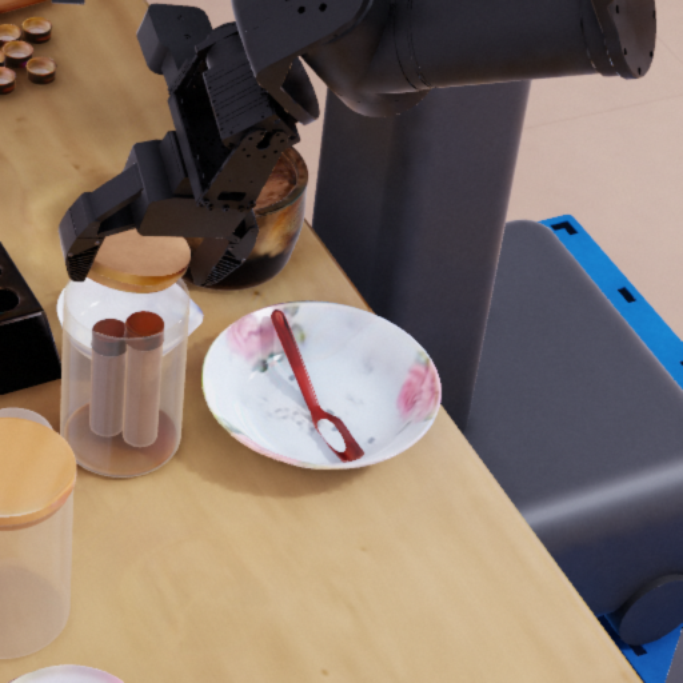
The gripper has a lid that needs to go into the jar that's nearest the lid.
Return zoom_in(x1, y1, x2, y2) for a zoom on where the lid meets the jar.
zoom_in(0, 140, 280, 420)
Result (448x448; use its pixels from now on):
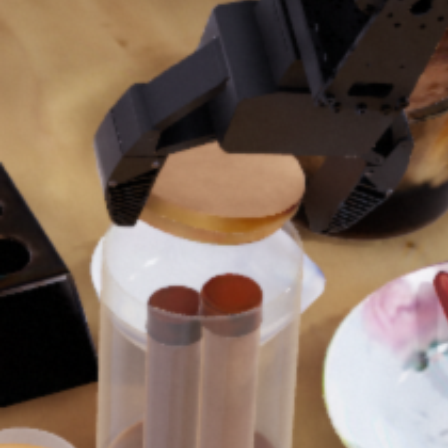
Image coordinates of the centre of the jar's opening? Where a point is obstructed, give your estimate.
(203, 251)
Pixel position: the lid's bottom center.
(193, 192)
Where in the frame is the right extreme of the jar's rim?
(301, 255)
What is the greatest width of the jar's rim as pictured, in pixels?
197 px
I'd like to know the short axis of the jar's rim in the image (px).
127 px
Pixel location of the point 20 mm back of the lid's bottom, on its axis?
(203, 158)
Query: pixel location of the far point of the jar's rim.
(206, 188)
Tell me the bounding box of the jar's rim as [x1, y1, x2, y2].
[104, 188, 300, 317]
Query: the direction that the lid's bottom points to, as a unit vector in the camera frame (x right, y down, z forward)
[-0.30, 0.81, 0.50]
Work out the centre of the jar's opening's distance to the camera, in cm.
174.4 cm
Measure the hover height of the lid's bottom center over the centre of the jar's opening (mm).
27.6 mm
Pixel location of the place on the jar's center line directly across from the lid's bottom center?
(205, 208)
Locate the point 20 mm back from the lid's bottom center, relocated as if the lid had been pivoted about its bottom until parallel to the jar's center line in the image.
(194, 160)
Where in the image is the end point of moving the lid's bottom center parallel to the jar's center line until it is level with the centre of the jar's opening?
(191, 236)
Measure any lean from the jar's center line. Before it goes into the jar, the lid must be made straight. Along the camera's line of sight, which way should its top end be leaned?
Toward the camera
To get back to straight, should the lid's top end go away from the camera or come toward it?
Toward
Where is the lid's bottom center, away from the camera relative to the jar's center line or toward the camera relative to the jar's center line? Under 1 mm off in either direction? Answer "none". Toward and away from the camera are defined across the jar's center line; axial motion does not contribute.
away
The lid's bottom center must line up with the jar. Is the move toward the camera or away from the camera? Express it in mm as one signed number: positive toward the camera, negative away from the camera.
10.9
